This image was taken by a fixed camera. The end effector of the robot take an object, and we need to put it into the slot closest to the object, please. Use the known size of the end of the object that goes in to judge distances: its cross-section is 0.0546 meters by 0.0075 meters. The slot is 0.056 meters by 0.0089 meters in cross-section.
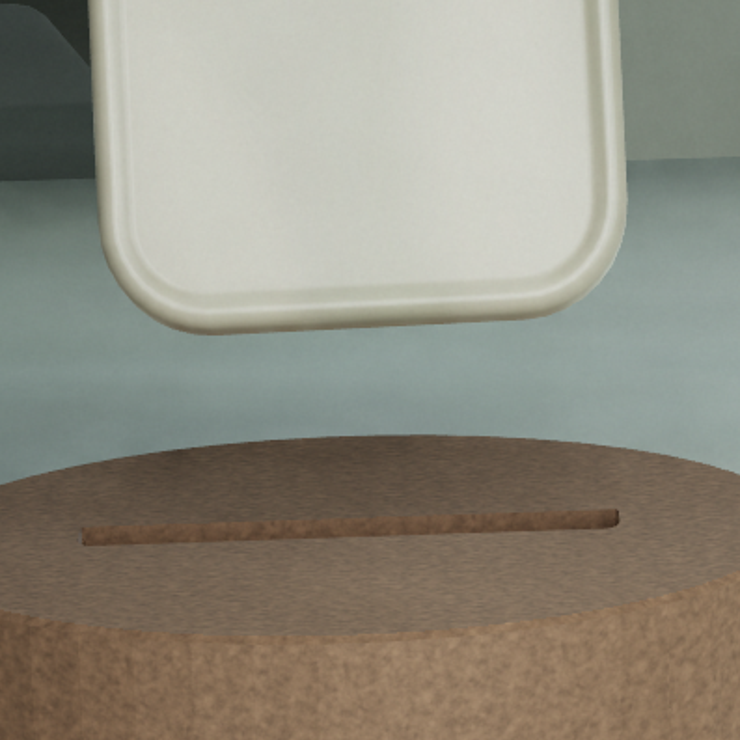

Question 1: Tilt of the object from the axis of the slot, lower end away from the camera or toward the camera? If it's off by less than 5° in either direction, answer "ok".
Toward

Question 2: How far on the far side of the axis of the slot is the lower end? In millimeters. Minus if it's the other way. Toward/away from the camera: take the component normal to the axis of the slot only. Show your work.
Lower end at (367, 327), slot at (349, 527)
Gap along the axis ≈ 20.2 mm
Pushed straight in, it lands at (373, 518)
Its miss has a component of 8.3 px away from the camera
Scale that way ≈ 2.14 px/mm
Offset = 8.3 / 2.14 = 3.9 mm
=> 3.9

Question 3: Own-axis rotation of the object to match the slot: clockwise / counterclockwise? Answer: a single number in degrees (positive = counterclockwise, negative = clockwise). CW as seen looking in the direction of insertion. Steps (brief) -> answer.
Across its lower end, its midline runs from (160, 336) to (572, 318)
Matched to the slot, that would run from (160, 336) to (572, 318)
So it's rolled about 0°
=> 0

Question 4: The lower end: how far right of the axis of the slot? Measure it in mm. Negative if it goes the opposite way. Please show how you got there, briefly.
Lower end at (367, 327), slot at (349, 527)
Gap along the axis ≈ 20.2 mm
Pushed straight in, it lands at (373, 518)
Its miss has a component of 24.3 px right
Scale that way ≈ 9.66 px/mm
Offset = 24.3 / 9.66 = 2.5 mm
=> 2.5
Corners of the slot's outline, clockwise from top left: (80, 527), (618, 509), (622, 528), (76, 546)
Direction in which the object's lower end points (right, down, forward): [0.05, 1.00, -0.02]
